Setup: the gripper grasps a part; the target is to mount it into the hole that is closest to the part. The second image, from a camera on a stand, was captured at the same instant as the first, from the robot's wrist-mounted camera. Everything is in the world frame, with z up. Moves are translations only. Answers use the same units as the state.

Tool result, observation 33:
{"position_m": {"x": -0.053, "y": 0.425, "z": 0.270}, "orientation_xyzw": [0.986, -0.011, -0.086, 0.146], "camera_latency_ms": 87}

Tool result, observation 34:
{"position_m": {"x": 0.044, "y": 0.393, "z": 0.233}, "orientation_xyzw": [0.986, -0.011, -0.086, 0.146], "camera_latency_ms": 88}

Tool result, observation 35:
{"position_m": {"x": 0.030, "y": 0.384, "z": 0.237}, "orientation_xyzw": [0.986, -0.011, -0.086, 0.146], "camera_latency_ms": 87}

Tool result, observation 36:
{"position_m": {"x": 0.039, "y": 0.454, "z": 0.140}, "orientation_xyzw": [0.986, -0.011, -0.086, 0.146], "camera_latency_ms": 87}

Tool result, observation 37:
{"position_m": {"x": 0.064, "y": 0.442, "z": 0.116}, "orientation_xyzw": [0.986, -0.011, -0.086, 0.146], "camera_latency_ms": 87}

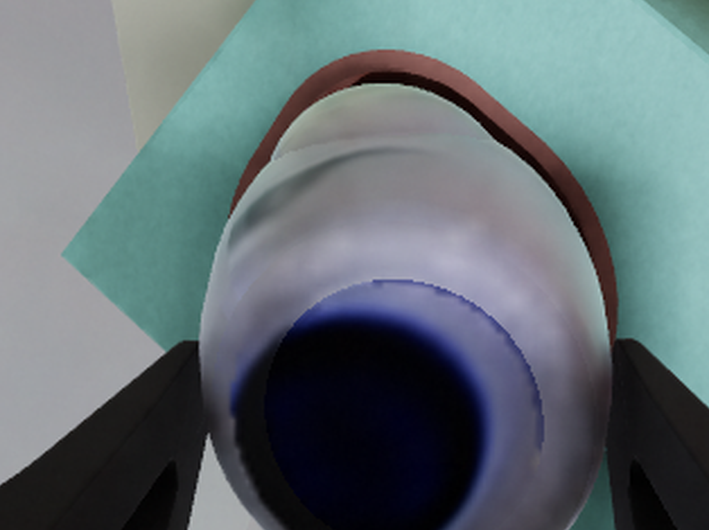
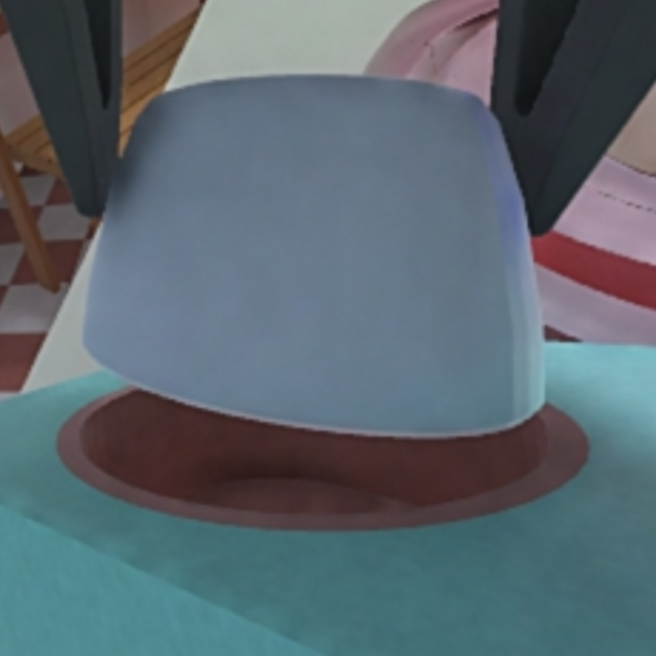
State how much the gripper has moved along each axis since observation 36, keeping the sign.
{"x": 0.025, "y": -0.012, "z": -0.024}
